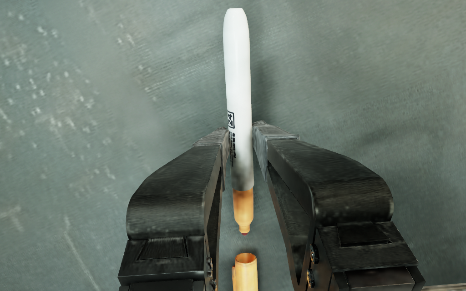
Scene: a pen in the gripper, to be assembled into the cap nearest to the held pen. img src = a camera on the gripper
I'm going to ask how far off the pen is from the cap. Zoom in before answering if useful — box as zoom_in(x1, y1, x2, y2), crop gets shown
zoom_in(180, 180, 280, 280)
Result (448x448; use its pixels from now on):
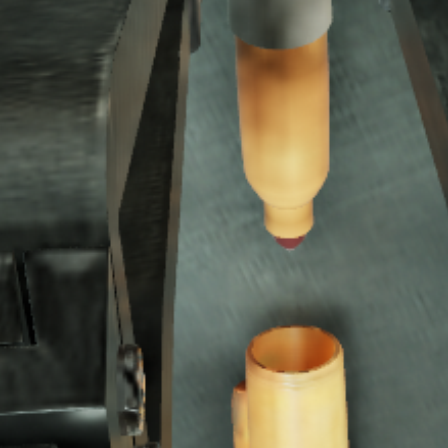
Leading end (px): x=290, y=248
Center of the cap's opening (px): x=293, y=348
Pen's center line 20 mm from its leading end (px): x=284, y=130
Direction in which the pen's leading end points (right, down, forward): [0.05, 0.89, 0.46]
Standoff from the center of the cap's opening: 14.5 mm
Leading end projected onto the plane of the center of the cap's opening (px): x=295, y=349
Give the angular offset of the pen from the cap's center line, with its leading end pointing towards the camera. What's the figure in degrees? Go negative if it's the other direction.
-18
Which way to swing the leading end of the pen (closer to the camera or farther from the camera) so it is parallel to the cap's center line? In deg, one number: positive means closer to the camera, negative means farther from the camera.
18
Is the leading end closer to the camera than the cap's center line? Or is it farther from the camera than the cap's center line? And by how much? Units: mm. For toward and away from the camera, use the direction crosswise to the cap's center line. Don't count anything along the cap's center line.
0.2 mm closer
